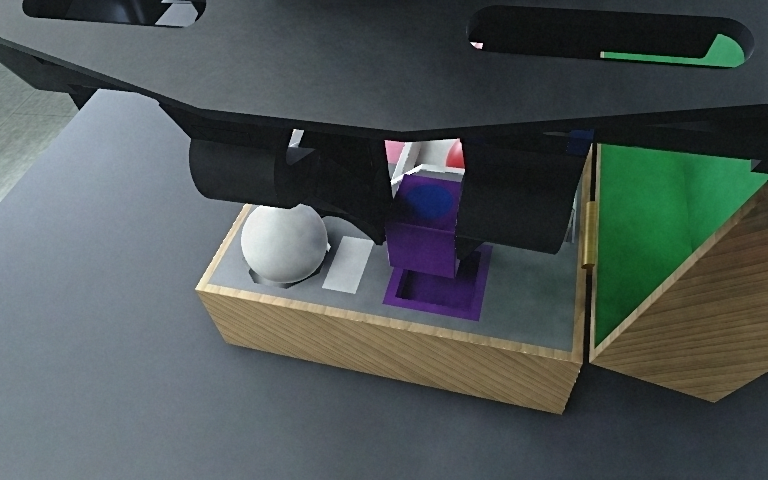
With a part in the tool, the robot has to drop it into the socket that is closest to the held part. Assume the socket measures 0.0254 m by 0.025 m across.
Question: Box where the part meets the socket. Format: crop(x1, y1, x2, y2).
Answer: crop(340, 170, 530, 360)
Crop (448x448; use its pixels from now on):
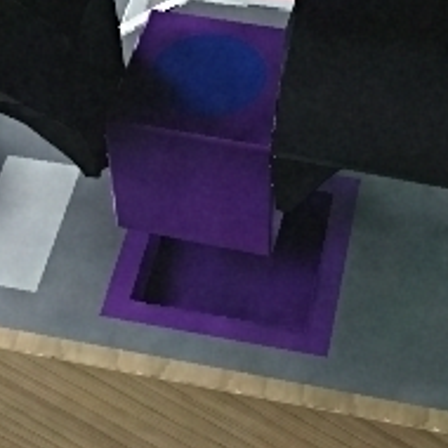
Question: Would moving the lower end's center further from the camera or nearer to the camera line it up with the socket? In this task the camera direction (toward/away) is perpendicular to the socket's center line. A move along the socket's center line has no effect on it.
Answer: Nearer
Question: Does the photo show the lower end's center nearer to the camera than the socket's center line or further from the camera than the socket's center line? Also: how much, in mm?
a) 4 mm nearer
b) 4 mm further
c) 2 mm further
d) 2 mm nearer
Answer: b
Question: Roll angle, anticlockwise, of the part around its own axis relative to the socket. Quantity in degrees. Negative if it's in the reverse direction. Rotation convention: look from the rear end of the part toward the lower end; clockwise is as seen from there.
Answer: -1
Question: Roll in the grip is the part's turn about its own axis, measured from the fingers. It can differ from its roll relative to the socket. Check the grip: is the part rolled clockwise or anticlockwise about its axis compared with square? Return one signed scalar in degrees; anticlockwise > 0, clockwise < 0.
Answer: -1
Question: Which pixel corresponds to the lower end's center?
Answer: (212, 183)
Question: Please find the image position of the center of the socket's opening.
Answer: (233, 245)
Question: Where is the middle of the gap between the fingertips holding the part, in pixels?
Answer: (216, 109)
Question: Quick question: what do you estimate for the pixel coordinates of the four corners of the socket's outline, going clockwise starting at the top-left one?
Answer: (170, 167), (335, 194), (304, 332), (126, 298)
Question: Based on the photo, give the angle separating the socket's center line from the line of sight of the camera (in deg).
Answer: 37°
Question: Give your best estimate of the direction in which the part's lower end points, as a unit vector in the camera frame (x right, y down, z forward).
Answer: [0.08, 0.65, 0.75]
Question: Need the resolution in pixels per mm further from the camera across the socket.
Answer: 5.5
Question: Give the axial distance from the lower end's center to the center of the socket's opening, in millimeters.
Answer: 10 mm
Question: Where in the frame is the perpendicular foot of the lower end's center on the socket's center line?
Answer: (233, 203)
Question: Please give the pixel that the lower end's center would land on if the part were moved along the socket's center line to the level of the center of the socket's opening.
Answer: (213, 225)
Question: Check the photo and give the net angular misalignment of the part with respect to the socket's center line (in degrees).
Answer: 1°
